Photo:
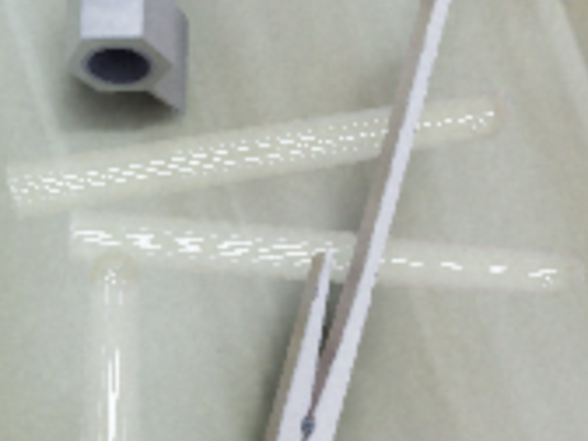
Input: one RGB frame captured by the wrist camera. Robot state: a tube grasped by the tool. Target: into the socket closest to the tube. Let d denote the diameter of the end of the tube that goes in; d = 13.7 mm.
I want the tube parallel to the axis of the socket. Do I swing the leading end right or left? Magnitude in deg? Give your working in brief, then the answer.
Leading end at (115, 251)
30 mm back along its center line: (112, 368)
If it were straight, that would be at (112, 369)
The difference has a component of 0.5 px right
At about 4.04 px/mm, that's 0.5 / 4.04 = 0.1 mm
Its tail end leans asin(0.1 / 30) = 0° that way
=> 0 degrees
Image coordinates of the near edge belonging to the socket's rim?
(119, 48)
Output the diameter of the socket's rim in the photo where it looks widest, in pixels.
62 px
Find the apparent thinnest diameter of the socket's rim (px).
34 px
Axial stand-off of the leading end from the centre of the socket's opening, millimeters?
48.3 mm
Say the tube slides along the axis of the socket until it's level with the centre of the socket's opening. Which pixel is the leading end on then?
(120, 71)
